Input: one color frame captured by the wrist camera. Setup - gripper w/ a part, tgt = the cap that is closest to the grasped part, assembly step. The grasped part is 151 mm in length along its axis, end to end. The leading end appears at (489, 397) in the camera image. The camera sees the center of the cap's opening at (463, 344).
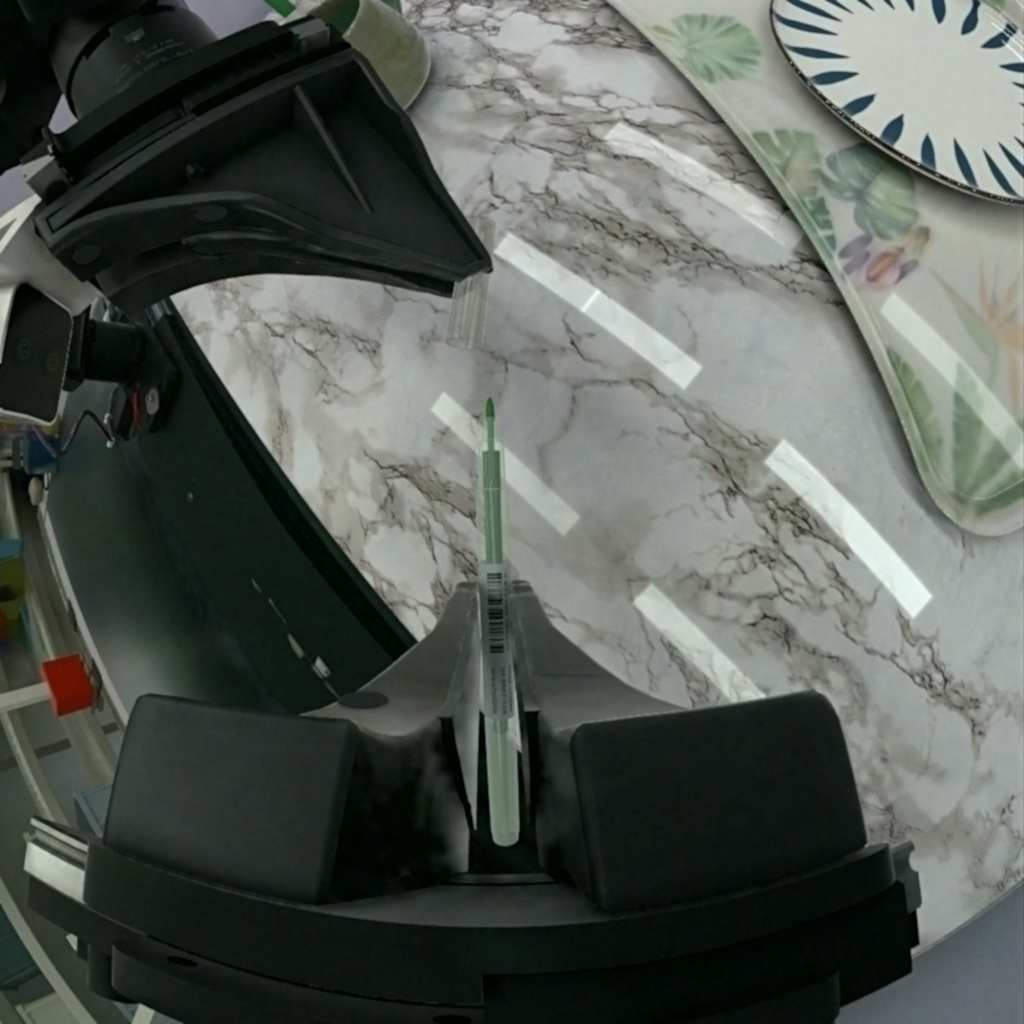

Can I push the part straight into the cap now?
No. Tilt the part's tail end 8° to the left and 3° toward the viewer, pivoting on its leading end. Shift the part 9 mm to the left and 9 mm toward the viewer. Then push it straight in.

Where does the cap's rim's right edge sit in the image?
(478, 345)

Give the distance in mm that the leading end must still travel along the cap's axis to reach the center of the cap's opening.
12 mm

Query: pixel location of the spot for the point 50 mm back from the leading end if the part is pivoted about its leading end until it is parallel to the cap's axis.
(471, 567)

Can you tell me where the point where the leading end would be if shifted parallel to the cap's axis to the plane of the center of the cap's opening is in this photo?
(494, 357)

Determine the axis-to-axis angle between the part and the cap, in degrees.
8°
